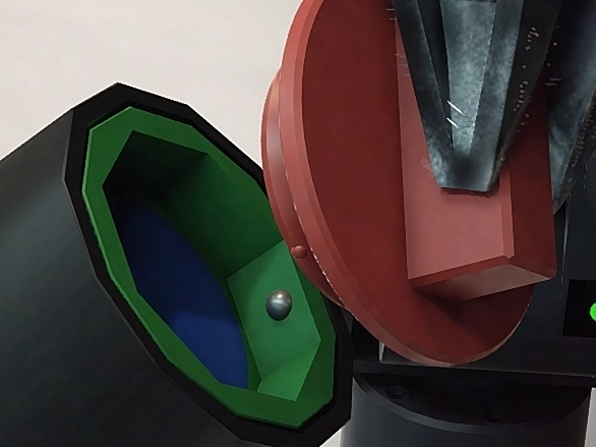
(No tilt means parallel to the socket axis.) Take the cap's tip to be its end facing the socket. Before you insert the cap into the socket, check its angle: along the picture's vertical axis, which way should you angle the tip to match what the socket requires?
Down
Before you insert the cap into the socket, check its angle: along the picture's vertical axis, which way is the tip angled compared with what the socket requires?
Up
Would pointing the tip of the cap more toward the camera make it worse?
No
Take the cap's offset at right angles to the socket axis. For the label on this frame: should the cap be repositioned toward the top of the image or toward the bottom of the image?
Top
